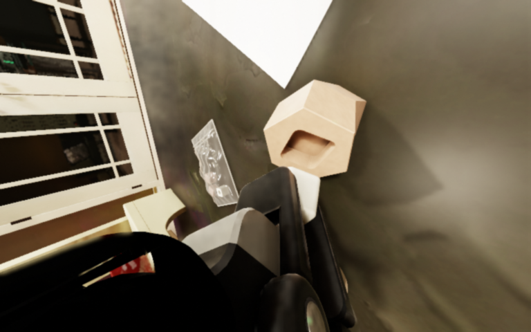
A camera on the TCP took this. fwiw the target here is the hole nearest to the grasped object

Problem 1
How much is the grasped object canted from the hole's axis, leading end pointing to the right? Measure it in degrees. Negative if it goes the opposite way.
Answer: -1
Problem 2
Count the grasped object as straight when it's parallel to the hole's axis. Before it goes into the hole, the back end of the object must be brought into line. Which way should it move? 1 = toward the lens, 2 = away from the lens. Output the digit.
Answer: 2
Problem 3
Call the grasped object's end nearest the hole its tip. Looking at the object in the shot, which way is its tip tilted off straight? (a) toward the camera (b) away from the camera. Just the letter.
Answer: b
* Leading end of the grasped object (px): [295, 182]
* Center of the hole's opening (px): [305, 151]
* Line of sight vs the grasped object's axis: 49 deg
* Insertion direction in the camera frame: [0.34, -0.72, 0.61]
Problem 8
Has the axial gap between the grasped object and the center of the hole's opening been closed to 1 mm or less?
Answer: No
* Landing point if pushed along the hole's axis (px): [304, 151]
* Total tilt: 6 deg
